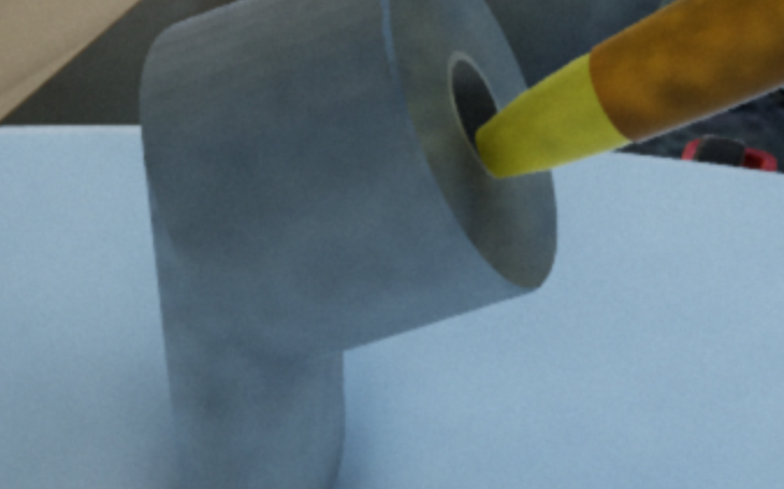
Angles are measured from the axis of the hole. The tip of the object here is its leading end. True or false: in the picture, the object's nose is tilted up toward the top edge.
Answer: False
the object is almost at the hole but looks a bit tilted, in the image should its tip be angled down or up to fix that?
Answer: its tip should be angled up.
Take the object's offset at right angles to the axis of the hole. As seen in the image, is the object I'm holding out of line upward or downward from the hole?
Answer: downward
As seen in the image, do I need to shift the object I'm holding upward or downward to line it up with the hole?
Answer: upward
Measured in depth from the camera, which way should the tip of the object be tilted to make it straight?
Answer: Toward the camera
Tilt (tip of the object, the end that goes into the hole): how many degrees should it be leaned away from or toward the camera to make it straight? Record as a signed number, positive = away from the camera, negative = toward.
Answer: -5°
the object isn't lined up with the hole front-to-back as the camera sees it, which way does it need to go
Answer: back, away from the camera
